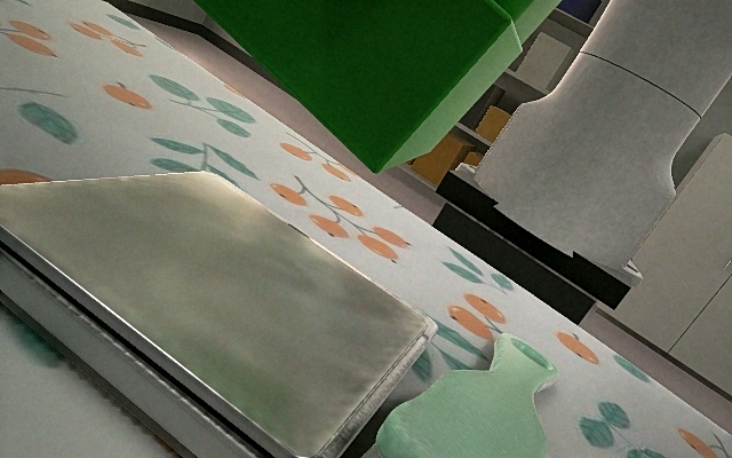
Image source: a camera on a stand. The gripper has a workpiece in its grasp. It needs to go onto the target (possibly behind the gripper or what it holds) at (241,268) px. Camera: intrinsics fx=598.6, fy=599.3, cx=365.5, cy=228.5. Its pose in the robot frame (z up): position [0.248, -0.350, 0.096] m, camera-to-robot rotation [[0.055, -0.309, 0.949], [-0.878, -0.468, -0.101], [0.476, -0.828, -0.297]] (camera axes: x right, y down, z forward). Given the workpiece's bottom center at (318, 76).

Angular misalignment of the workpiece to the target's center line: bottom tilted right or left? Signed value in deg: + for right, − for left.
-11
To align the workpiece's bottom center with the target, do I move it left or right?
Right
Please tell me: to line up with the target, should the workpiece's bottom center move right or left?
Right
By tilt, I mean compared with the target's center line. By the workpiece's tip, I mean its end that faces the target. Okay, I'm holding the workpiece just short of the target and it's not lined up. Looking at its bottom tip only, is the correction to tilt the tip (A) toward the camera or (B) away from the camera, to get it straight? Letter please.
A
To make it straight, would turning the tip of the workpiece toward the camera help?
Yes
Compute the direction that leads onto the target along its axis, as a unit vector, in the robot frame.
[0.00, 0.00, -1.00]
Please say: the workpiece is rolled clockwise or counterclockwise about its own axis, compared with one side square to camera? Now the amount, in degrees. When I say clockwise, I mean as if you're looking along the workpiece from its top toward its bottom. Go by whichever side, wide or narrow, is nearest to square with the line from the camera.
Clockwise, 17°
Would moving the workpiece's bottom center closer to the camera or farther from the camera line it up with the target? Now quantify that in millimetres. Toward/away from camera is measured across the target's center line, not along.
Closer, 0.5 mm
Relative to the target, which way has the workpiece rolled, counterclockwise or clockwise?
Counterclockwise
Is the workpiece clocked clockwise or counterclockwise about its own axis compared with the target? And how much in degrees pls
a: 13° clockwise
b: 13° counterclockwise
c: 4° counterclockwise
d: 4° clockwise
c
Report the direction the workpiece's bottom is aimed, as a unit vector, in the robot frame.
[0.06, 0.20, -0.98]
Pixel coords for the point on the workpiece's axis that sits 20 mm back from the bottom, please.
(369, 11)
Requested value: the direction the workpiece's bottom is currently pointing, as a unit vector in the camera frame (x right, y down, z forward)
[-0.64, 0.69, 0.33]
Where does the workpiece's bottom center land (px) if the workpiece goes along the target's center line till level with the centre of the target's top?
(226, 260)
